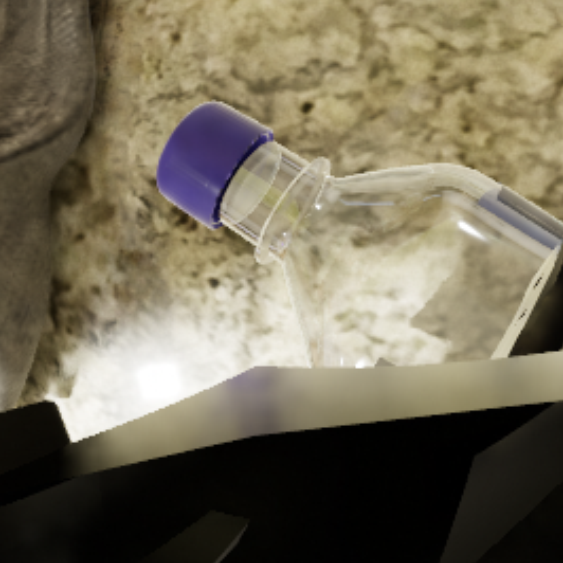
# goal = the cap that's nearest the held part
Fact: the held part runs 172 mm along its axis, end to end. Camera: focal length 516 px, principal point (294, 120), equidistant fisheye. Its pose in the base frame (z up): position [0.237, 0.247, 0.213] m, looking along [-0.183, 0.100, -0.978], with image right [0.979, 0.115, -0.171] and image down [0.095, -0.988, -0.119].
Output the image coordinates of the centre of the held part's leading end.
(250, 183)

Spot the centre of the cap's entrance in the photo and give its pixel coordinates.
(243, 180)

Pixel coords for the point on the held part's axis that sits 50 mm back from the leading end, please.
(414, 286)

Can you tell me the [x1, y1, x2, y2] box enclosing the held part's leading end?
[219, 141, 278, 223]

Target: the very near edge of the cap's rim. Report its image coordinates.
(231, 173)

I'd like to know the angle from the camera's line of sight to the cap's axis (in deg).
76.8°

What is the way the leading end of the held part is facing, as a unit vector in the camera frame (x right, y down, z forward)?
[-0.82, -0.48, 0.32]

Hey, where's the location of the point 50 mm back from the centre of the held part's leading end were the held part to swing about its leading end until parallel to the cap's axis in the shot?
(416, 279)

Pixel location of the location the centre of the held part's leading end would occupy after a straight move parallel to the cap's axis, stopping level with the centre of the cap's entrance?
(242, 178)

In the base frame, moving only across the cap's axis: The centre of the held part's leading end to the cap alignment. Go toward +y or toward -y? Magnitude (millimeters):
-y, 1 mm

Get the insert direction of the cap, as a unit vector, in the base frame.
[-0.92, 0.40, 0.01]

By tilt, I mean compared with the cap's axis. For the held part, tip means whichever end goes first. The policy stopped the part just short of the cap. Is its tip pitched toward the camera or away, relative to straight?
Its tip is pitched away from the camera.

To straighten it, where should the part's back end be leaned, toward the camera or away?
It should be leaned away from the camera.

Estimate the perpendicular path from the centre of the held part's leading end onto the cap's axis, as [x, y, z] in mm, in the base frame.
[-0.3, -0.6, -2.0]

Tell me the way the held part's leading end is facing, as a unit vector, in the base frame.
[-0.90, 0.41, -0.11]

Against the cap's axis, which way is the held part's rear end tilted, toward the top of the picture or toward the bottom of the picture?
Down

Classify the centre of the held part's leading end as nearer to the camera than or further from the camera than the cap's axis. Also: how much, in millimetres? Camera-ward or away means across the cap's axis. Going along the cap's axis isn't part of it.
Unclear from this view: somewhere between 5 mm nearer and 6 mm further. A closer look or another angle would help.
